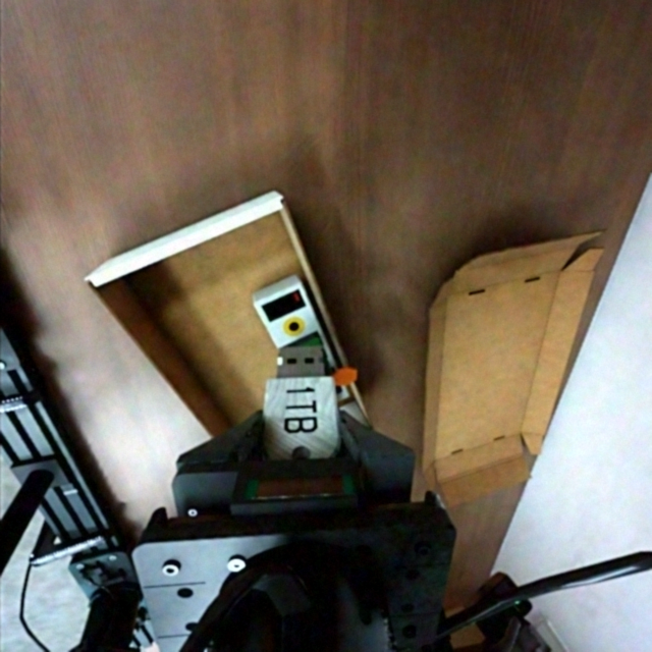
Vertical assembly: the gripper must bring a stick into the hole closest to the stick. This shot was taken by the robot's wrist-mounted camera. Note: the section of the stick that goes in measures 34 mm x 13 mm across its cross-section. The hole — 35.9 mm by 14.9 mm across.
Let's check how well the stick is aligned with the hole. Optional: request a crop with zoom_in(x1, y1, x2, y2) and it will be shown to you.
zoom_in(160, 200, 400, 440)
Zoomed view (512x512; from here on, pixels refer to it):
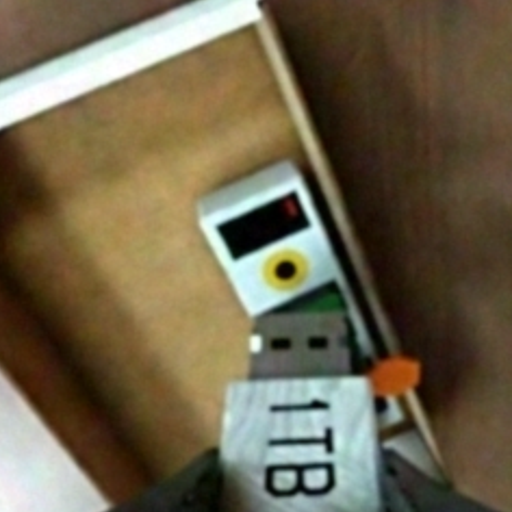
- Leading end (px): [299, 323]
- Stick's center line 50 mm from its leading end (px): [300, 426]
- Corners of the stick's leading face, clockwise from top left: [253, 312], [344, 309], [344, 334], [255, 337]
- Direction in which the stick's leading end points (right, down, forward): [-0.07, -0.59, 0.80]
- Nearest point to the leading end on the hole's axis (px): [300, 323]
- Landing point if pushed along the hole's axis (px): [263, 226]
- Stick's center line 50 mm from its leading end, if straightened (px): [329, 405]
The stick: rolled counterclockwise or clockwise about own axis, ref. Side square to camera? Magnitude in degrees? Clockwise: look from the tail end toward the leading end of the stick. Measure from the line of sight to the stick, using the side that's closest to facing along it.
Counterclockwise, 1°
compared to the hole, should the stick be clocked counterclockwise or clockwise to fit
counterclockwise
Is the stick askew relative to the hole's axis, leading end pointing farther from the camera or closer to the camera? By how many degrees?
Closer, 6°
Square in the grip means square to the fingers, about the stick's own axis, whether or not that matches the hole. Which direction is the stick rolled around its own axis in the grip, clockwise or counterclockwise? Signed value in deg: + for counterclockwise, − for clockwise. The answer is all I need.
0
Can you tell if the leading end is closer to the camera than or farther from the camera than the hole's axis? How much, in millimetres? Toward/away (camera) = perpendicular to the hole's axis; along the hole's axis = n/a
0 mm
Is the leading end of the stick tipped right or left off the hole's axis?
Right
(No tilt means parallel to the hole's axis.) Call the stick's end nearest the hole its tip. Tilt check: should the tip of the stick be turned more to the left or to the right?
left
